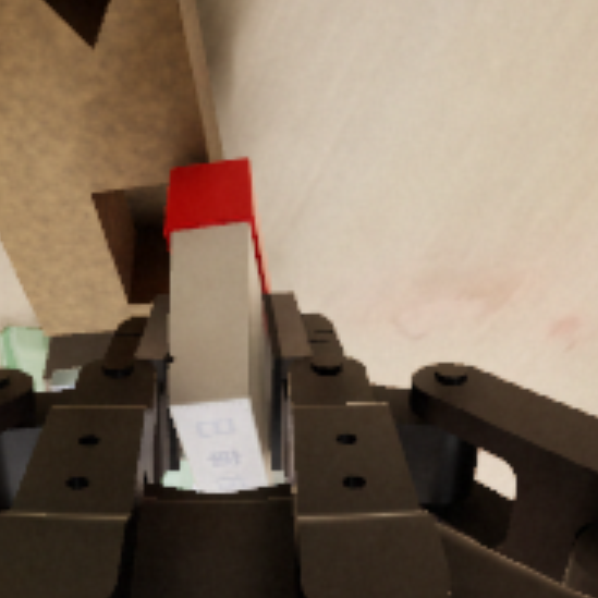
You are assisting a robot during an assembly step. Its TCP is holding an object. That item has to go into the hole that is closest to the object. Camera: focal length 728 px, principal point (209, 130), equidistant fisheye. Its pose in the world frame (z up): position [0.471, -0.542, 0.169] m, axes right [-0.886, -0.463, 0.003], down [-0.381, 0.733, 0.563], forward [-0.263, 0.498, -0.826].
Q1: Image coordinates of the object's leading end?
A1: (222, 228)
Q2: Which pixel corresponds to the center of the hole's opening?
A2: (149, 249)
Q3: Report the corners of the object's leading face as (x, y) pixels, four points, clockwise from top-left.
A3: (169, 167), (249, 156), (270, 281), (199, 290)
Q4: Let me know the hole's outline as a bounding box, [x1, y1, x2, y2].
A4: [90, 182, 202, 305]
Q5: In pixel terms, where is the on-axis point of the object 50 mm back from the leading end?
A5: (224, 393)
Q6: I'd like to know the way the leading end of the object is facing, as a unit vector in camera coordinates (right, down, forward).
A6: [0.01, -0.50, 0.86]
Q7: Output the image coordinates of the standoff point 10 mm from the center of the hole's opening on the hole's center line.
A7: (147, 277)
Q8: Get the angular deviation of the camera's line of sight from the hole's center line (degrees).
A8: 44°
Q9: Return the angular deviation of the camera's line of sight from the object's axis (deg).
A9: 38°
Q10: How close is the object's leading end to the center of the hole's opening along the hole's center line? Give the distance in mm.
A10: 3.7 mm
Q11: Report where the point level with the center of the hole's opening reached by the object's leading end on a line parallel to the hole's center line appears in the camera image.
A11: (222, 217)
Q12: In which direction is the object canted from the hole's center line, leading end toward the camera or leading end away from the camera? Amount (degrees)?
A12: away, 4°
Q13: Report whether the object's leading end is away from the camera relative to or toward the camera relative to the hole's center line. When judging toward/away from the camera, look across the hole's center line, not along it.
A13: toward
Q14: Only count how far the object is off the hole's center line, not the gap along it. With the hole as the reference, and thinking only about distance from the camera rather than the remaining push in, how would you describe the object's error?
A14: Closer to the camera than the target
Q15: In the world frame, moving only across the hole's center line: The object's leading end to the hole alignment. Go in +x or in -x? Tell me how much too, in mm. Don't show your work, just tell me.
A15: +x, 11.2 mm
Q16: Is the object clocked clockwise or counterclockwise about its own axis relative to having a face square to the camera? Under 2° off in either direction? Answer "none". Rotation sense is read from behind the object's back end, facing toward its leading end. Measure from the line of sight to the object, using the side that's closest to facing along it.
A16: counterclockwise
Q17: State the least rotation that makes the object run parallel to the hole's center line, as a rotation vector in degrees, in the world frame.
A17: [-3, -3, 0]
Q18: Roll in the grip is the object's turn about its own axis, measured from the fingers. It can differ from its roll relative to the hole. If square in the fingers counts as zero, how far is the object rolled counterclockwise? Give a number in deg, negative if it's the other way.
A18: 8
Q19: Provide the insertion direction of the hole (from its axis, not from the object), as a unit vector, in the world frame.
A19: [0.00, 0.00, -1.00]
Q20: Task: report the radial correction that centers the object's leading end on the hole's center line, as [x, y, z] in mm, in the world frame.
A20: [11.2, 17.5, 0.0]
